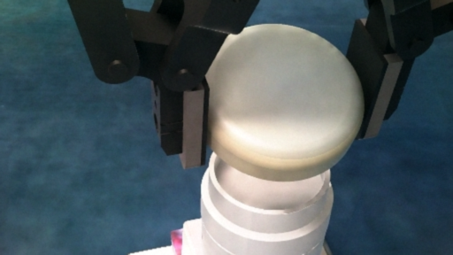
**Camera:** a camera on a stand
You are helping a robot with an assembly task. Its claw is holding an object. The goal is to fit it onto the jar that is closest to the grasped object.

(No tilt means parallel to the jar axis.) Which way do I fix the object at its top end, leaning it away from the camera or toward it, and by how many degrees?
Away from the camera, 17°

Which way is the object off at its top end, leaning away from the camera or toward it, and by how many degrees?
Toward the camera, 17°

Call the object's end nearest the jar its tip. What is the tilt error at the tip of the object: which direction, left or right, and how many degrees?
Left, 7°

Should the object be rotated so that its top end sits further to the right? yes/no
no
